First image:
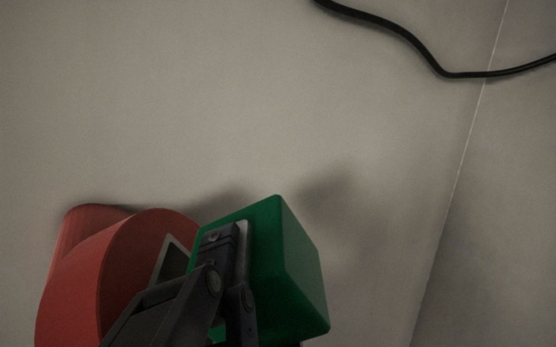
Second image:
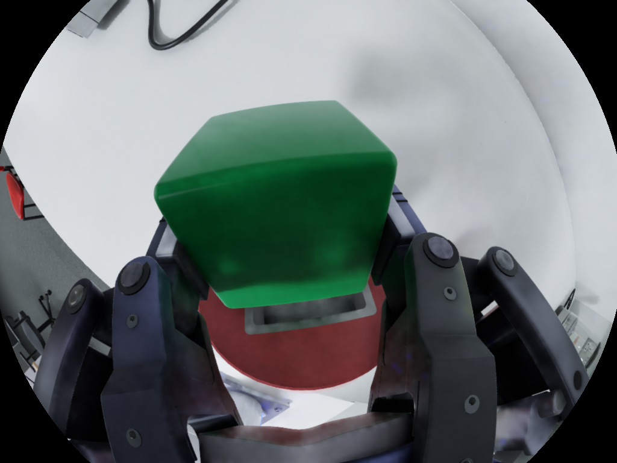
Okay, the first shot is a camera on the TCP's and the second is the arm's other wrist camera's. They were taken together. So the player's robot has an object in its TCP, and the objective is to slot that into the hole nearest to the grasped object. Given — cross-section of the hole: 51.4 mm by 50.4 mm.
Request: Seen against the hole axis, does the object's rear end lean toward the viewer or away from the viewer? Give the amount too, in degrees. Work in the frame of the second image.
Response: 0 deg

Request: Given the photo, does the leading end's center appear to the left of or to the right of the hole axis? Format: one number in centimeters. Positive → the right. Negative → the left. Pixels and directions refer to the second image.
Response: -0.40

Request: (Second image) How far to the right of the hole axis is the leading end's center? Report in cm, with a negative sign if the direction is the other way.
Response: -0.40

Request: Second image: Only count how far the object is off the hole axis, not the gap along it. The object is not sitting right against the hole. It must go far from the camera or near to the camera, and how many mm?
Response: Far from the camera, by 3.1 mm.

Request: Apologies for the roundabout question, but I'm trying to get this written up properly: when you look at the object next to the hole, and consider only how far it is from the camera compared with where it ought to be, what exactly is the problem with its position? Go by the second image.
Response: It's too close to the camera

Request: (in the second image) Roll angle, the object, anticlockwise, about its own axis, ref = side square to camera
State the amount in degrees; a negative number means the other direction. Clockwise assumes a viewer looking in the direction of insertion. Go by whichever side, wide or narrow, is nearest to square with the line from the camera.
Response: -4
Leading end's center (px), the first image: (216, 291)
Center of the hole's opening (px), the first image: (188, 302)
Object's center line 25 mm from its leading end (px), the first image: (258, 275)
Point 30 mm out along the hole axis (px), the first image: (235, 284)
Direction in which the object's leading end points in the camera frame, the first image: [-0.88, 0.41, 0.24]
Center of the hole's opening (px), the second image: (303, 270)
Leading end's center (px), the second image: (290, 248)
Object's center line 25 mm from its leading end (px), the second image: (281, 198)
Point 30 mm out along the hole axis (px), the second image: (297, 226)
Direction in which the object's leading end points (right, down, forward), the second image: [0.05, 0.70, 0.71]
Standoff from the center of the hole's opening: 2.13 cm
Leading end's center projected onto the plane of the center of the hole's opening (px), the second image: (295, 276)
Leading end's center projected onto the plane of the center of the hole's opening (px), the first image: (182, 304)

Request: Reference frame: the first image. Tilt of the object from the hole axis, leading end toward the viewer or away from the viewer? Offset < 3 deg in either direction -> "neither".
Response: neither
